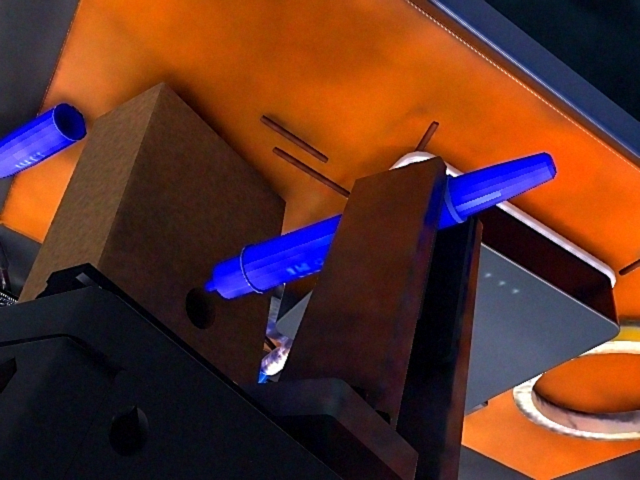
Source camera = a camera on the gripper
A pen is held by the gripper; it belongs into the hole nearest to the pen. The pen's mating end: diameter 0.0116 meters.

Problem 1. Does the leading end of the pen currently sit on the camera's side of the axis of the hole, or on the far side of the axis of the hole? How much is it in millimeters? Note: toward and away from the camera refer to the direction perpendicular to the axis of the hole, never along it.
3.4 mm to the camera's side
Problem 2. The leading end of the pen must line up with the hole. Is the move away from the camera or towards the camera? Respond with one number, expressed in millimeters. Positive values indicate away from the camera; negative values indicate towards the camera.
+3.4
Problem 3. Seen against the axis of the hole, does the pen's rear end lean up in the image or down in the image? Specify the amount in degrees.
1° up
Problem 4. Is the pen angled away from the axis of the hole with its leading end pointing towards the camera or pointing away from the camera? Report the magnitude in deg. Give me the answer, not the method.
1° towards
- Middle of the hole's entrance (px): (200, 308)
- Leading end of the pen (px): (206, 287)
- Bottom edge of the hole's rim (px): (207, 329)
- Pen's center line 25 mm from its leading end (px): (268, 265)
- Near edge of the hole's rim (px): (186, 312)
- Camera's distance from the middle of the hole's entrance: 21.4 cm
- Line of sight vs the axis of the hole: 49°
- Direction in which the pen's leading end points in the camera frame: [-0.83, 0.30, 0.47]
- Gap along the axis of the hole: 7.4 mm
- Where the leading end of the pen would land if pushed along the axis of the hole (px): (189, 293)
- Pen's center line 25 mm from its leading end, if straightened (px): (268, 267)
